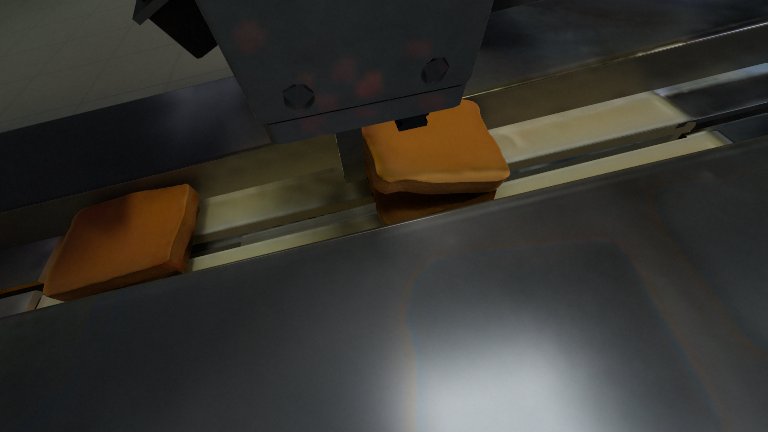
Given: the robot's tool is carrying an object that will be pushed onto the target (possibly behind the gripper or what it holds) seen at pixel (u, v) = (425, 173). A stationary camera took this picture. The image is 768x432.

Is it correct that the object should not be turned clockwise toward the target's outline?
Yes
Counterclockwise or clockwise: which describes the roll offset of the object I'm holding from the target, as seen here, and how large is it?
Clockwise, 5°.
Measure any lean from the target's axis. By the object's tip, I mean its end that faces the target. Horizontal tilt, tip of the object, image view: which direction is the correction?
Right
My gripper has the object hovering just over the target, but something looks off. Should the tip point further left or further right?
Further right.
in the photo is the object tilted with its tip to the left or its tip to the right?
left
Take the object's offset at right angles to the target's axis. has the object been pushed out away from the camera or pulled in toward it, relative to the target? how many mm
pushed out away from the camera, 4 mm
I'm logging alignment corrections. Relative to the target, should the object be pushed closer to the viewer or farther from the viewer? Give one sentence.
It should be pushed closer to the viewer.
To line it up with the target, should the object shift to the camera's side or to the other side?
the camera's side
